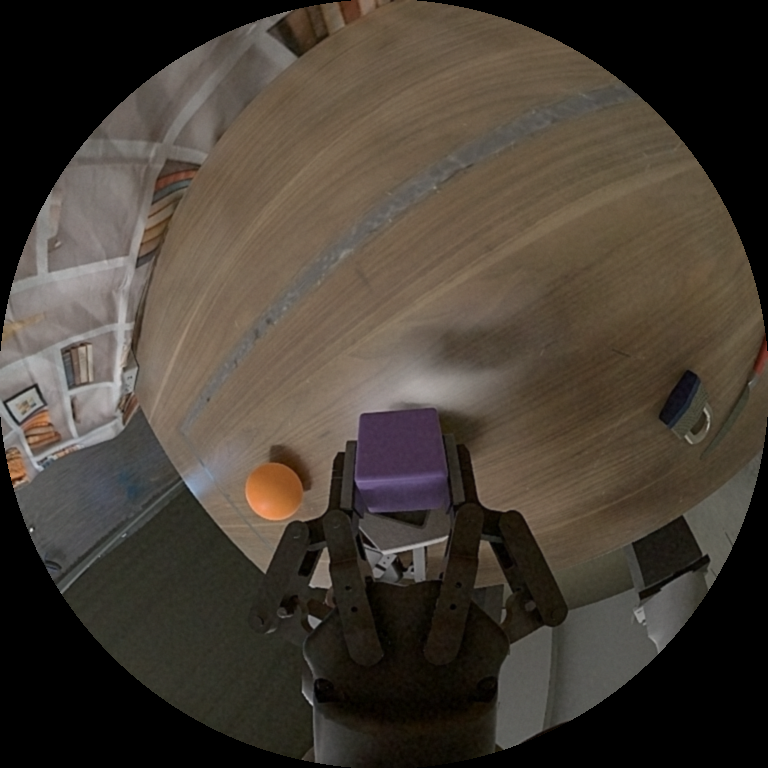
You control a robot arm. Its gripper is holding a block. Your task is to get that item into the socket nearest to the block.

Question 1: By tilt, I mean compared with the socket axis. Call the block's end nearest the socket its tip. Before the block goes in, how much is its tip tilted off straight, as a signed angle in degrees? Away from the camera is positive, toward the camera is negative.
-7.4°
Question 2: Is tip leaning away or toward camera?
toward
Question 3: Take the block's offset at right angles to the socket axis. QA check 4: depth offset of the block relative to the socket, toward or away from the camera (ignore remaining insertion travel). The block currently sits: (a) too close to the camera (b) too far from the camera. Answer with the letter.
a
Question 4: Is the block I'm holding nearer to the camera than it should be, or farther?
It's nearer than it should be.
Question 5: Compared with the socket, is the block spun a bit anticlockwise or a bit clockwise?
anticlockwise
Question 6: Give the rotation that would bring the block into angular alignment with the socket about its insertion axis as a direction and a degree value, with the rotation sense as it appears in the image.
clockwise 19.6 deg
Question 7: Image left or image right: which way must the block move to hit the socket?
Image left
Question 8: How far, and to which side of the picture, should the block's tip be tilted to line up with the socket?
2.0° to the left
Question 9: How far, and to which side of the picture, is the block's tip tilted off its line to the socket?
2.0° to the right
